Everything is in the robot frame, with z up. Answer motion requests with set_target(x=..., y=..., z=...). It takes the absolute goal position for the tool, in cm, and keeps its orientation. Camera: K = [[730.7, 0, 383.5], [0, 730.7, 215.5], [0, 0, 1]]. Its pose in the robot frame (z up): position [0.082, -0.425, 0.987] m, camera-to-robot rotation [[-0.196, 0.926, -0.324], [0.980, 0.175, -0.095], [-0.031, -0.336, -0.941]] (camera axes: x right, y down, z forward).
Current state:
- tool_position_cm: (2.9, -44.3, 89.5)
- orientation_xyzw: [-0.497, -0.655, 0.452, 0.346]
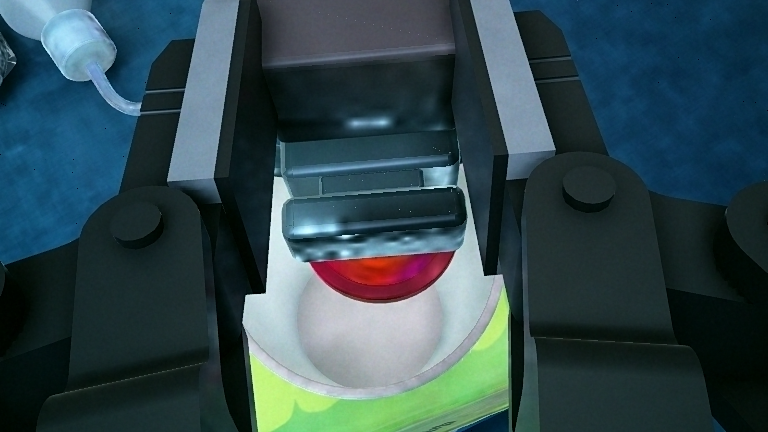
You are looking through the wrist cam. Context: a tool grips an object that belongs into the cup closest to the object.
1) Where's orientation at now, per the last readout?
[-0.497, -0.655, 0.452, 0.346]

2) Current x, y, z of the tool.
(2.9, -44.3, 89.5)

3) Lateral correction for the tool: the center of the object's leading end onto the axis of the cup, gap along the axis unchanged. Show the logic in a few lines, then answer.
Now at (2.9, -44.3, 89.5)
Move by (0.2, -0.5, 0.0)
x: 2.9 + 0.2 = 3.1
y: -44.3 - 0.5 = -44.8
z: 89.5 + 0.0 = 89.5
Answer: set_target(x=3.1, y=-44.8, z=89.5)

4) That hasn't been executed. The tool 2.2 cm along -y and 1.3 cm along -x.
set_target(x=1.6, y=-46.5, z=89.5)
